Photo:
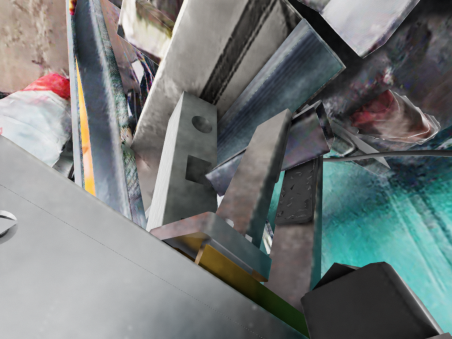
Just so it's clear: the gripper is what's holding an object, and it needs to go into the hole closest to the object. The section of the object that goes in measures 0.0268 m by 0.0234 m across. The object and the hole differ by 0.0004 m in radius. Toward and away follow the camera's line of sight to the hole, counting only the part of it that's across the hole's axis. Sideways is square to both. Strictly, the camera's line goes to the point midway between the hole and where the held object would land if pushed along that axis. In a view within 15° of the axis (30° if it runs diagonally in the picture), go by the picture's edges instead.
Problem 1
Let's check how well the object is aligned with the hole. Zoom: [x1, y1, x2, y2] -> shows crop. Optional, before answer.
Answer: [130, 60, 310, 240]
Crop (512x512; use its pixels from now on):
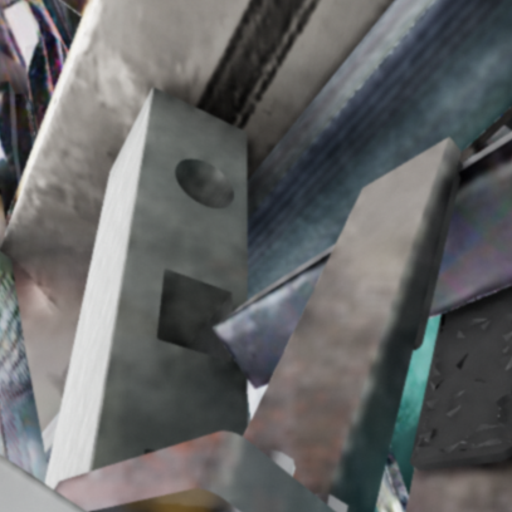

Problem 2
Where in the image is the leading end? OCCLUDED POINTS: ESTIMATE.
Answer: (256, 339)

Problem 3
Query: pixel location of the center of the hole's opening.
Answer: (197, 314)

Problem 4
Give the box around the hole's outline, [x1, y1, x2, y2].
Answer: [156, 268, 232, 361]

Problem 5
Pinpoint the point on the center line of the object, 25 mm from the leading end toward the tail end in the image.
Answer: (318, 306)

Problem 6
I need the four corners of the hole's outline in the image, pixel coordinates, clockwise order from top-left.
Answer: (164, 268), (232, 292), (231, 361), (156, 338)

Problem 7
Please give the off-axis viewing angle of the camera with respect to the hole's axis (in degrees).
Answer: 44.0

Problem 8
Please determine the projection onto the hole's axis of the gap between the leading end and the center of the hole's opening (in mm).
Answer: 11

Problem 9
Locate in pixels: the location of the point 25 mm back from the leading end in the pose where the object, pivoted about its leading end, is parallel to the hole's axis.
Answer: (302, 291)

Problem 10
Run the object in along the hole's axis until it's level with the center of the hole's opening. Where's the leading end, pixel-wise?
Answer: (237, 358)

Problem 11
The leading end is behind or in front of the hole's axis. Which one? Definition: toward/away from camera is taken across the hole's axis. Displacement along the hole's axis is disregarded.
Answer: in front

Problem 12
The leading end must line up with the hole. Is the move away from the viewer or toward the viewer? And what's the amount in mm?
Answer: 3 mm away

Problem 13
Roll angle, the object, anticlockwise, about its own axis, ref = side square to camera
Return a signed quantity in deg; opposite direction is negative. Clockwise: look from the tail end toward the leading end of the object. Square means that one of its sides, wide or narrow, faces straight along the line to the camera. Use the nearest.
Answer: 8.6

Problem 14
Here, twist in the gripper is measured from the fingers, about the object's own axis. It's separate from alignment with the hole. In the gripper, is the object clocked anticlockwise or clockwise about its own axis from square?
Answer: clockwise

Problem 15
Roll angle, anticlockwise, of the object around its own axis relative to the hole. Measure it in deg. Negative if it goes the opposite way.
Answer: -38.6
